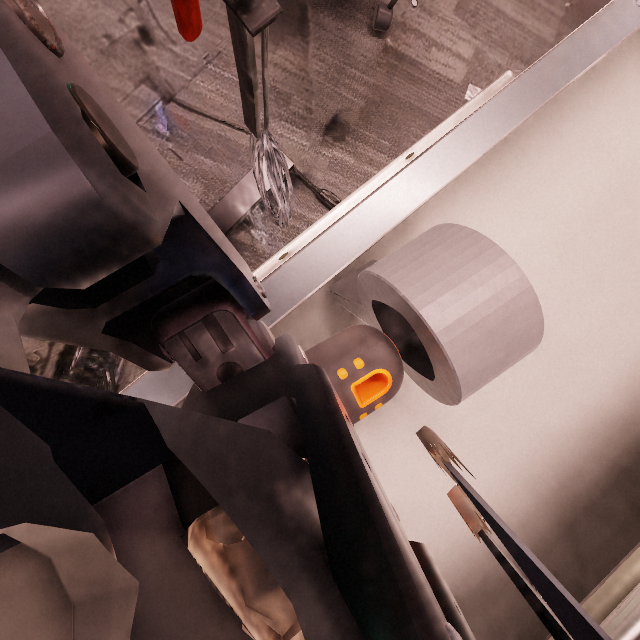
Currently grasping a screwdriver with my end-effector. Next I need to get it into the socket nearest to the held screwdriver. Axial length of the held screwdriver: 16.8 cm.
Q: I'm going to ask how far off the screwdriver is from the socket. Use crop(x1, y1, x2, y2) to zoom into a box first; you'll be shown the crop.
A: crop(300, 240, 480, 420)
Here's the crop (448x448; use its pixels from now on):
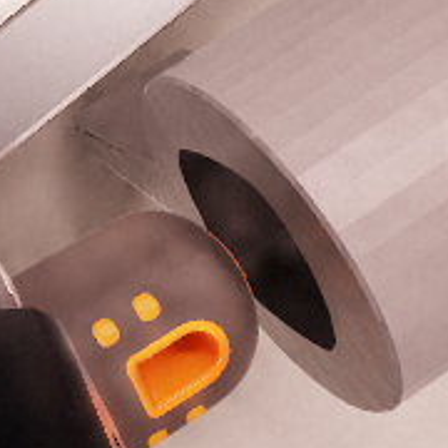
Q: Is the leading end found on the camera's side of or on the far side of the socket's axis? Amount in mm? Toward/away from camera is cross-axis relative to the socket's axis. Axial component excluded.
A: far side, 3.1 mm
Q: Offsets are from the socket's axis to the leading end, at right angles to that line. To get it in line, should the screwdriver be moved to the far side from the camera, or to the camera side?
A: To the camera side, 3.1 mm.
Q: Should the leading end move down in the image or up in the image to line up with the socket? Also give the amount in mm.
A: up, 0.7 mm
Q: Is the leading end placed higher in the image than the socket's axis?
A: no
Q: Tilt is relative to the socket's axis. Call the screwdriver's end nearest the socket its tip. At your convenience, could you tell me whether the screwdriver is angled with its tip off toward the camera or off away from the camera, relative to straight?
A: Away
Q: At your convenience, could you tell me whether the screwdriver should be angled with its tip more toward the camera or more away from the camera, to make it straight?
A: Toward
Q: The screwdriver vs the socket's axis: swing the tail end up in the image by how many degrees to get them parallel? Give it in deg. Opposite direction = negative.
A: -1.1
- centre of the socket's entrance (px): x=251, y=246
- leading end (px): x=229, y=266
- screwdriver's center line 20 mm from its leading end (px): x=124, y=333
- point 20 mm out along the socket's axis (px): x=144, y=317
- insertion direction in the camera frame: [0.84, -0.54, 0.10]
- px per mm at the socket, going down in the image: 6.6
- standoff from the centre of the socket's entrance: 3.8 mm
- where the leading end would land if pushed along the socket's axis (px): x=249, y=252
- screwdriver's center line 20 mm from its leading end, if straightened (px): x=124, y=336
